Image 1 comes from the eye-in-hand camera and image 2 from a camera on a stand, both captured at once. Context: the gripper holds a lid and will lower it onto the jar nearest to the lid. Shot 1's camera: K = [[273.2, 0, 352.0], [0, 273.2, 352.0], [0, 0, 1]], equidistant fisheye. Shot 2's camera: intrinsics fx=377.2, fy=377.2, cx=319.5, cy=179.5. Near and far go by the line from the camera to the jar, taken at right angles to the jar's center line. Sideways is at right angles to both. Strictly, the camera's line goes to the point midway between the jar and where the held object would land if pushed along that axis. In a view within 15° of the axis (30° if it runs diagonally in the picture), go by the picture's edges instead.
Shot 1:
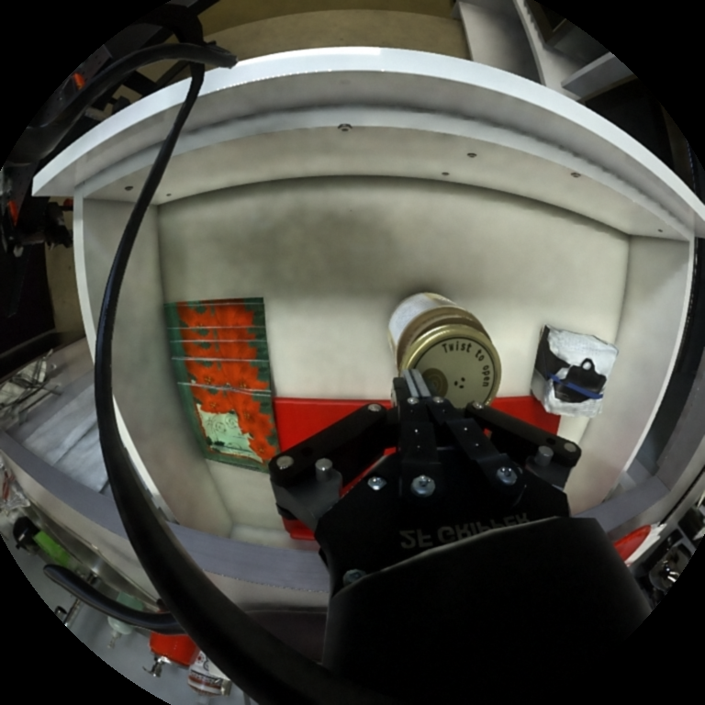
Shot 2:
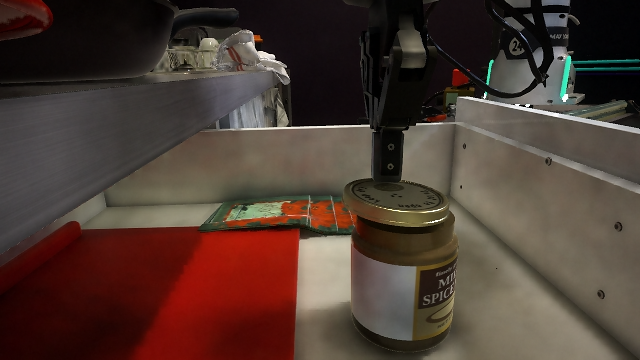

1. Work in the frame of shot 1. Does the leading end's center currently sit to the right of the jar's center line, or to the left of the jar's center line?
left
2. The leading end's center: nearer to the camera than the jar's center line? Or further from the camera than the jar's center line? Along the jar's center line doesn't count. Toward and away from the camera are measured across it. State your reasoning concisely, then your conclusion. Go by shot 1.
Shot 1: leading end at (450, 377), jar at (451, 364)
Shot 2: leading end at (394, 205), jar at (404, 214)
Let g be the gap along the axis, d the offset away from shot 1's camera, and s the offset to the right in shot 1
s ≈ -6.0 mm
In shot 1 it looks 6.5 mm out along the axis: 0.5 g + 0.86 d + 0.03 s = 6.5
In shot 2 it looks 5.6 mm out along the axis: 0.93 g - 0.3 d - 0.21 s = 5.6
Solving: g = 6.0 mm, d = 4.3 mm
Answer: further
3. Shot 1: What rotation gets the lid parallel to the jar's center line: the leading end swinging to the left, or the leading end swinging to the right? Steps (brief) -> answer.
Leading end at (450, 377)
10 mm back along its center line: (455, 383)
If it were straight, that would be at (455, 384)
The difference has a component of 1.1 px to the right
At about 1.55 px/mm, that's 1.1 / 1.55 = 0.7 mm
Its back end leans asin(0.7 / 10) = 4° that way, so its leading end points to the left
Answer: right
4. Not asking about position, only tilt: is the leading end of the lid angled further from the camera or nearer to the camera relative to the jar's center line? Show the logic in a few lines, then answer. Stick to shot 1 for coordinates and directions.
Leading end at (450, 377)
10 mm back along its center line: (455, 383)
If it were straight, that would be at (455, 384)
The difference has a component of 0.8 px nearer to the camera
At about 1.28 px/mm, that's 0.8 / 1.28 = 0.6 mm
Its back end leans asin(0.6 / 10) = 3° that way, so its leading end points further from the camera
Answer: further
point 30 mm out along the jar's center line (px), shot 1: (466, 384)
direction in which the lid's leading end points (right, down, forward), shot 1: [0.01, -0.27, 0.96]
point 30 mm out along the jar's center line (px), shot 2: (406, 172)
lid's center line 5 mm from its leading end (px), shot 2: (395, 198)
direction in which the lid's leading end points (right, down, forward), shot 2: [-0.07, 0.95, 0.29]
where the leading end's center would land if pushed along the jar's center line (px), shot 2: (393, 213)
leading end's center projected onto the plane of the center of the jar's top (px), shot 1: (447, 373)
